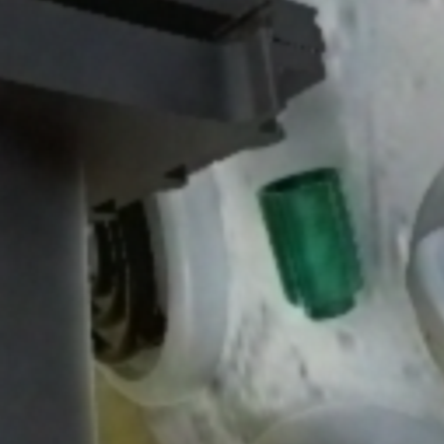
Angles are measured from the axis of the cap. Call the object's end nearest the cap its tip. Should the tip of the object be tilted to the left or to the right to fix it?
The tip should be tilted to the left.

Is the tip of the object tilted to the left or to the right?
The tip is tilted to the right.

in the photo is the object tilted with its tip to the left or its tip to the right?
right

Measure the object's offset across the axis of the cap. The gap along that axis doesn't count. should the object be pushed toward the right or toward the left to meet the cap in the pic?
toward the right

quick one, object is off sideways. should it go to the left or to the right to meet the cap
to the right

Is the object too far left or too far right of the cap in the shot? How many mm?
Left, 2 mm
